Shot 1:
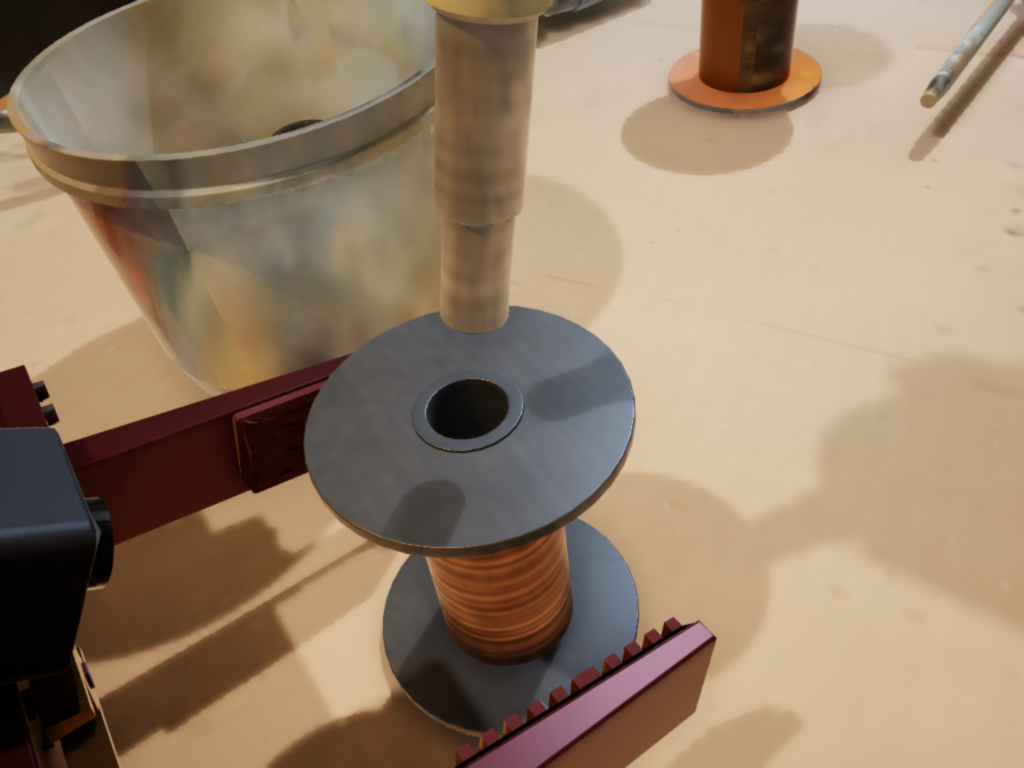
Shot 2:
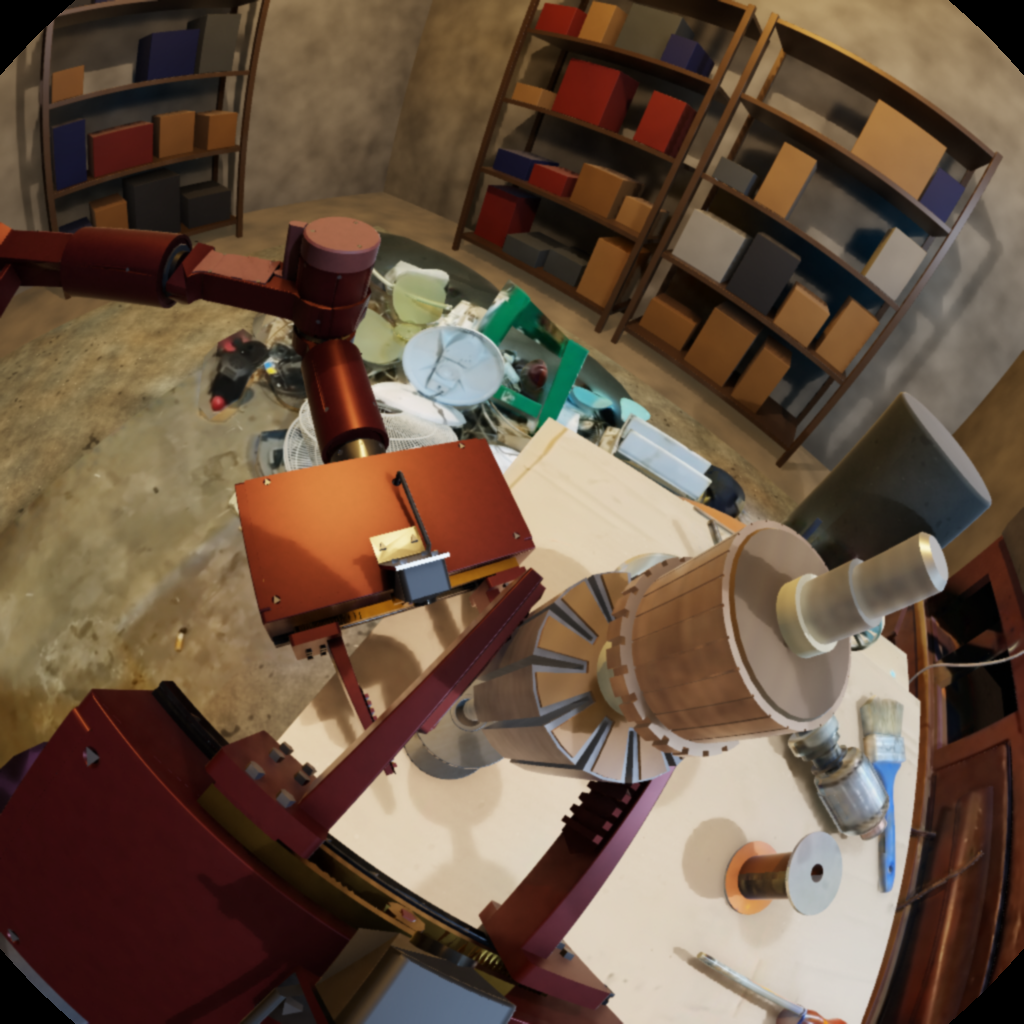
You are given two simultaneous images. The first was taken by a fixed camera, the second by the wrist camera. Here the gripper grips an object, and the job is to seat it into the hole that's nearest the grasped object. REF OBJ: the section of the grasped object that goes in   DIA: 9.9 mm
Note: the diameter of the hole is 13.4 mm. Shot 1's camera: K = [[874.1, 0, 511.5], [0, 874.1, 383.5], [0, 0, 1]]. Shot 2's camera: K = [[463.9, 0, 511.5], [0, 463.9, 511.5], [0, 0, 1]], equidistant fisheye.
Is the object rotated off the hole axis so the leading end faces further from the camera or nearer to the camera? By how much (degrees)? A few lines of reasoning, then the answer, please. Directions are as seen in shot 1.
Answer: If it were straight, the object would be seen about 51° from end-on
It's seen about 55° from end-on
Its tail end leans 55 - 51 = 4° further from the camera, so its leading end points nearer to the camera
=> Nearer, 4°

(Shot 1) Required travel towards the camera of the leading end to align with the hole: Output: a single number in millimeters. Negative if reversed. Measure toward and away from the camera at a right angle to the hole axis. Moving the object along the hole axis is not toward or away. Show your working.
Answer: Shot 1: leading end at (474, 318), hole at (467, 408)
Shot 2: leading end at (473, 709), hole at (469, 712)
Let g be the gap along the axis, d the offset away from shot 1's camera, and s the offset to the right in shot 1
s ≈ 3.7 mm
In shot 1 it looks 12.6 mm out along the axis: 0.71 g + 0.71 d - 0.01 s = 12.6
In shot 2 it looks 0.4 mm across the axis (right is positive): 0.74 d + 0.67 s = 0.4
Solving: g = 20.6 mm, d = -2.8 mm
=> -2.8

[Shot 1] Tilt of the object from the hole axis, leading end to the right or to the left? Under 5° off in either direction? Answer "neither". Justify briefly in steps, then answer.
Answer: Leading end at (474, 318)
30 mm back along its center line: (482, 123)
If it were straight, that would be at (439, 133)
The difference has a component of 44.3 px to the right
At about 8.02 px/mm, that's 44.3 / 8.02 = 5.5 mm
Its tail end leans asin(5.5 / 30) = 11° that way, so its leading end points to the left
=> Left
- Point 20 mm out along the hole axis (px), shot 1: (447, 315)
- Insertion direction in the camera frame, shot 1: [0.11, 0.71, 0.70]
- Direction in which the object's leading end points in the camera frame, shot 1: [-0.06, 0.77, 0.63]
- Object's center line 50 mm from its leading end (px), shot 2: (514, 702)
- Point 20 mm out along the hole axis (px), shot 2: (479, 702)
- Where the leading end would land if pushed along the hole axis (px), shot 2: (464, 719)
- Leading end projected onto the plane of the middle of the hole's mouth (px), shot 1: (491, 415)
